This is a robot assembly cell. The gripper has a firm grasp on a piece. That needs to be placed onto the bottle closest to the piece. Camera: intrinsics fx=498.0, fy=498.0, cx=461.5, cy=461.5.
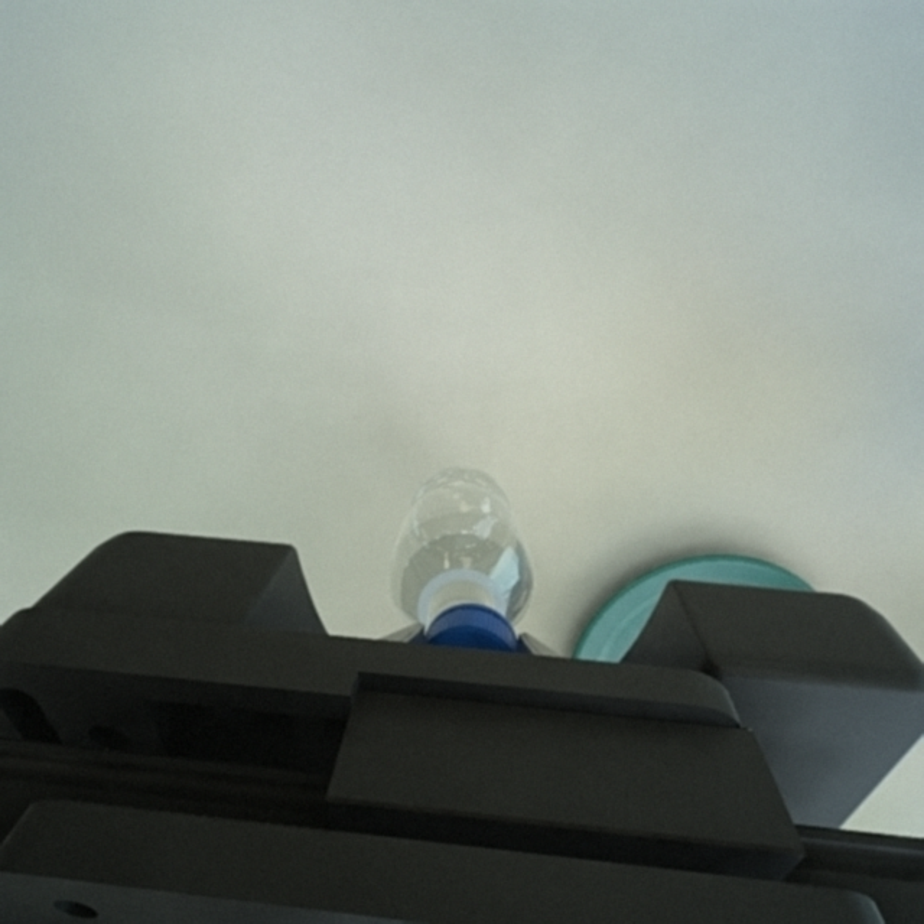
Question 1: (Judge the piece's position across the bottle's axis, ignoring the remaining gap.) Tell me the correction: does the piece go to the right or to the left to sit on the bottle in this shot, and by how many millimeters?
To the left, 3 millimeters
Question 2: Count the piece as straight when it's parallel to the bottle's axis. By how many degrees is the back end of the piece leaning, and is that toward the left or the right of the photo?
6°, toward the left.
